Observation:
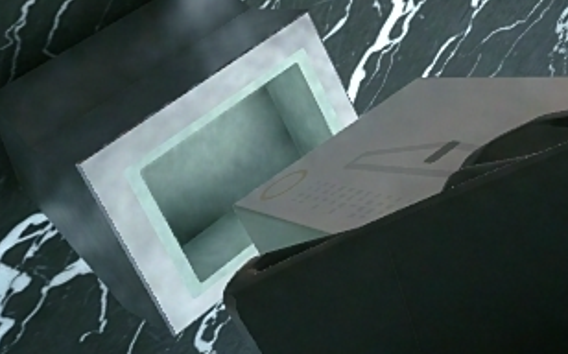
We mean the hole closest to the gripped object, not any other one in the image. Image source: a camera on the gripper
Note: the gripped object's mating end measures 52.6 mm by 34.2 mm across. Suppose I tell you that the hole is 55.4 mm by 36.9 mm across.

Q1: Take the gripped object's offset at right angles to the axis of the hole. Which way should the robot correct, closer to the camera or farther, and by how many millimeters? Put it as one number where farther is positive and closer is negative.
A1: +10 mm

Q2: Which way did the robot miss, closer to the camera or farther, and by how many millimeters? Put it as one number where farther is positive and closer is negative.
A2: -10 mm

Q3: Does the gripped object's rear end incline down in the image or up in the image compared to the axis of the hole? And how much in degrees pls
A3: 0.8° up

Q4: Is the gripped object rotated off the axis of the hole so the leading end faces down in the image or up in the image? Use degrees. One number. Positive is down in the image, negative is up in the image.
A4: 0.8

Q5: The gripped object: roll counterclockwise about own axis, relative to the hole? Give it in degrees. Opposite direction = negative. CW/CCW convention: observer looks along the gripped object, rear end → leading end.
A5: -0.1

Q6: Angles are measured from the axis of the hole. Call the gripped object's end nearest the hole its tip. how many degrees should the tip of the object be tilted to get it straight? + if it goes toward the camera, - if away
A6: +10.0°

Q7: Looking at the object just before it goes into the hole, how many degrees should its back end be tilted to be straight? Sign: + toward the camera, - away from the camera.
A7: -10.0°

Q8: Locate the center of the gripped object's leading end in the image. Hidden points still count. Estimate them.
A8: (364, 203)

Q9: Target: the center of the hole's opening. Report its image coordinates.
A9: (250, 169)

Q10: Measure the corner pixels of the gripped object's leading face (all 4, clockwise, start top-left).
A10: (229, 205), (418, 76), (485, 200), (307, 338)

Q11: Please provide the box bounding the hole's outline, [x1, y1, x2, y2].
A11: [138, 61, 349, 284]

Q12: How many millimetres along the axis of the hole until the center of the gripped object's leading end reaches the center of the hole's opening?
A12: 72 mm

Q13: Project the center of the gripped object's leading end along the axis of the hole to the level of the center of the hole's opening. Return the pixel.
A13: (217, 163)
